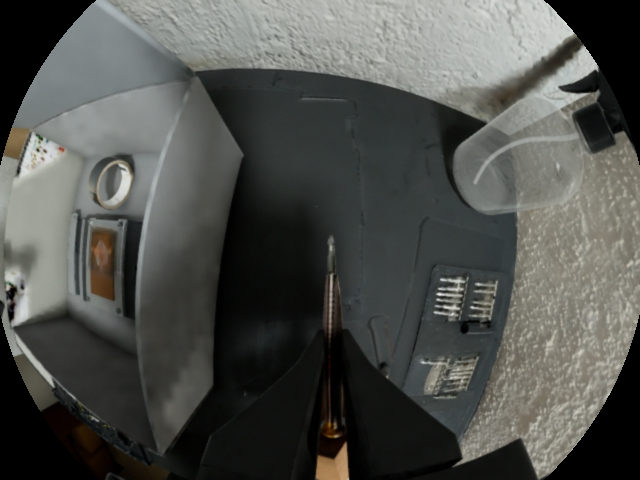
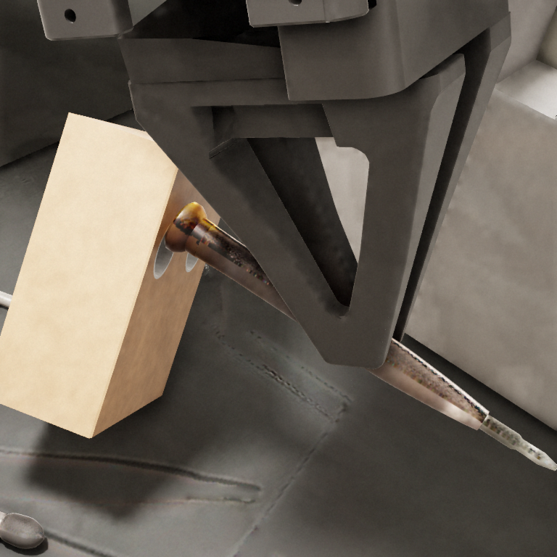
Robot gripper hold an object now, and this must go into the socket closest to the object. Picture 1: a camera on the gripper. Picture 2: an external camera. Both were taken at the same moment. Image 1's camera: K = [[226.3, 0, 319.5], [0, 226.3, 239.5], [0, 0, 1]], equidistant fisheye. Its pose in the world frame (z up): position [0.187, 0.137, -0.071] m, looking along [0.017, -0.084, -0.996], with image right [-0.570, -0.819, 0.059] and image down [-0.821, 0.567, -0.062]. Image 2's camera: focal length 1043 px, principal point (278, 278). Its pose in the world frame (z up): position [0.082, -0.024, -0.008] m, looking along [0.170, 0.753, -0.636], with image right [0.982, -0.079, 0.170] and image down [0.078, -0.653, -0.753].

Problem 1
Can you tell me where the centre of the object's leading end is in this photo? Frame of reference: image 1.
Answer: (333, 432)
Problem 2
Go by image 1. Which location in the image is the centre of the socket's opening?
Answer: (333, 424)
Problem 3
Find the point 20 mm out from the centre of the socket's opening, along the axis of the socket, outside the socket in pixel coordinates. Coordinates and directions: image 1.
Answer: (327, 399)
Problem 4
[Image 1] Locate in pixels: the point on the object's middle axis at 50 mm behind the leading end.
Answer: (333, 351)
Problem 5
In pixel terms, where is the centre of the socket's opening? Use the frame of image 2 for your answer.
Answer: (166, 248)
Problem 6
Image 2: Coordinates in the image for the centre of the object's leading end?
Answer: (177, 222)
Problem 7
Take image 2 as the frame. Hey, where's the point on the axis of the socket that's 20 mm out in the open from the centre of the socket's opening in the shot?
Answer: (240, 275)
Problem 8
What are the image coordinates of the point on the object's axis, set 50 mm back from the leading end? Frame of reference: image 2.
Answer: (345, 332)
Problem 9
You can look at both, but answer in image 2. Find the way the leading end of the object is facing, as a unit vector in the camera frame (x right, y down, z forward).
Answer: [-0.82, -0.53, 0.19]
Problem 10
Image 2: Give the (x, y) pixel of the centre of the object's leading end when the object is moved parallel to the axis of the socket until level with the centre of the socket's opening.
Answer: (171, 220)
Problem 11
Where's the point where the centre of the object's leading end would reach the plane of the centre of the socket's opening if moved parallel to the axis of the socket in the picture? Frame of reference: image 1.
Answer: (334, 434)
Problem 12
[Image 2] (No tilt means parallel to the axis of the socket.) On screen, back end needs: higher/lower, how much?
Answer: Higher, 13.0°
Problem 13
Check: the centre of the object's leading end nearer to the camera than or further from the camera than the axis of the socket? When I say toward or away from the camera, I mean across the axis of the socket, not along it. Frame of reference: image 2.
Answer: Nearer
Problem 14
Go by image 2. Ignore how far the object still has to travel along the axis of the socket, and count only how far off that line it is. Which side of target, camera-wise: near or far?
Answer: Near.
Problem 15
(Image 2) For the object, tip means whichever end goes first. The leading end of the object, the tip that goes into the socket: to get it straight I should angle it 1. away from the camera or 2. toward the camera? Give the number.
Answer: 2
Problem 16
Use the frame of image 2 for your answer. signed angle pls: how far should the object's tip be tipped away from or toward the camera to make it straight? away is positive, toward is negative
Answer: -3.1°
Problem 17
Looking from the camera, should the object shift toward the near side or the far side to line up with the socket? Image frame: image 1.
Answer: Far side
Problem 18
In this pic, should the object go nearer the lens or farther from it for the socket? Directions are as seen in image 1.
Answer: Farther
